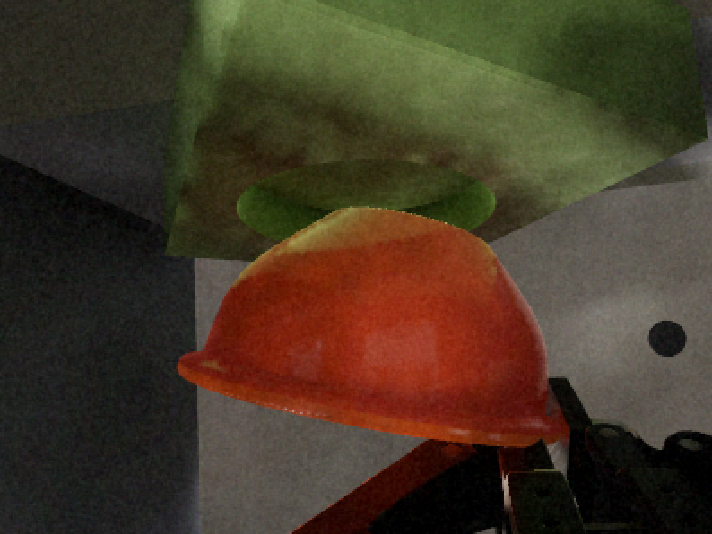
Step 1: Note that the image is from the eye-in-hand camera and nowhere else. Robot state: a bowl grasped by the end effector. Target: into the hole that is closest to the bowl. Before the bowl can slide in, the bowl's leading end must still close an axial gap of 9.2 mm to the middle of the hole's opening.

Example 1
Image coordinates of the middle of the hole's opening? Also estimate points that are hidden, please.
(371, 215)

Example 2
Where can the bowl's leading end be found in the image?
(412, 234)

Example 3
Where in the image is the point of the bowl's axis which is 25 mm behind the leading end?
(395, 313)

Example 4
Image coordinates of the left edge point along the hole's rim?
(242, 221)

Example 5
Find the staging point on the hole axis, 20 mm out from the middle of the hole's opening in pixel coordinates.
(375, 276)

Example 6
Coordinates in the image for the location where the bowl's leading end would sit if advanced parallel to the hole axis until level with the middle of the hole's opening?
(410, 205)

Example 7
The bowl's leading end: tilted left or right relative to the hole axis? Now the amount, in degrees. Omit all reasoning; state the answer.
15 degrees right

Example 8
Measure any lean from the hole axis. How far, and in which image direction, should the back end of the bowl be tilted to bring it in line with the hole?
15° to the right

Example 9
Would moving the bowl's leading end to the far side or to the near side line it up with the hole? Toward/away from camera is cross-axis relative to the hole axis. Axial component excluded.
far side

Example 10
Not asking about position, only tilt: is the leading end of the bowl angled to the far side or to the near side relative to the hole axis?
near side

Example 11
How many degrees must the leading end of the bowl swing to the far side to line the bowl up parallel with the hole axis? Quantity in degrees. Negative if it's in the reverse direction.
5

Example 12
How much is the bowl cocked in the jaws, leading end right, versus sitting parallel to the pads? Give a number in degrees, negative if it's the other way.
12
